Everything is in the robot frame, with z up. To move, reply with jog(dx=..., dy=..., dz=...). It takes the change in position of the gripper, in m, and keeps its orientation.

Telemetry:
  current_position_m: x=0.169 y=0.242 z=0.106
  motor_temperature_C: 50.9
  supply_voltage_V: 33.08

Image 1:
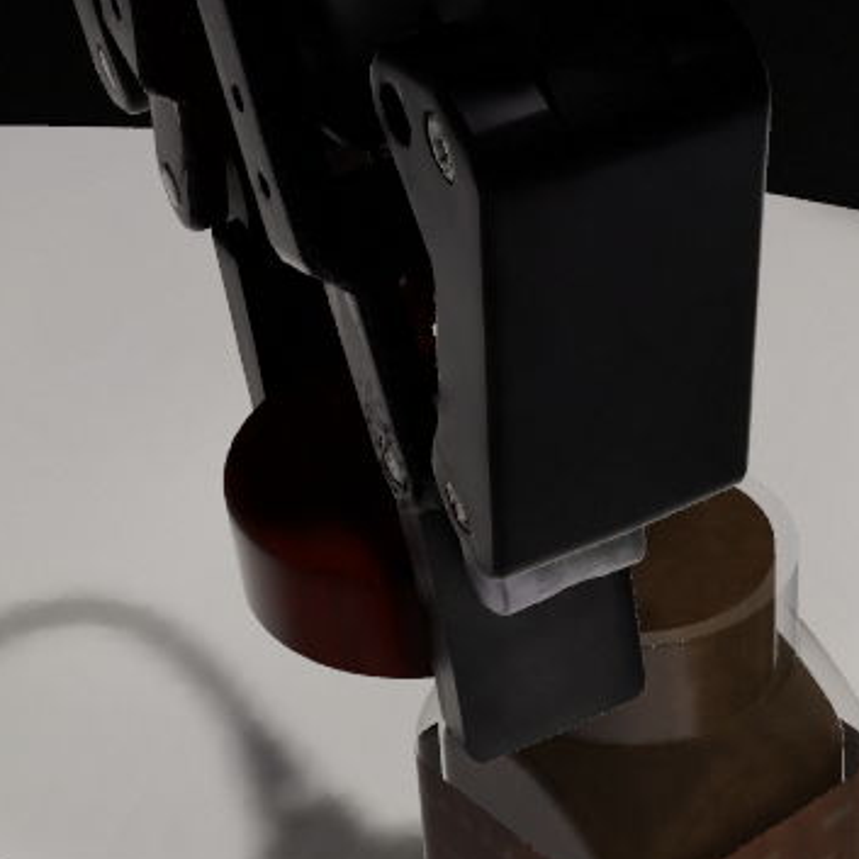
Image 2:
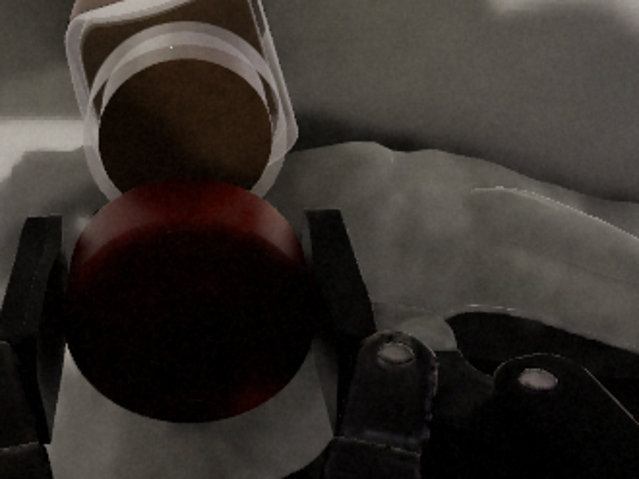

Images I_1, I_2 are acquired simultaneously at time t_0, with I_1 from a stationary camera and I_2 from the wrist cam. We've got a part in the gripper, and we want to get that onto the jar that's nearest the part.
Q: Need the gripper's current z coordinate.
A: 0.106

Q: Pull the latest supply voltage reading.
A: 33.08 V
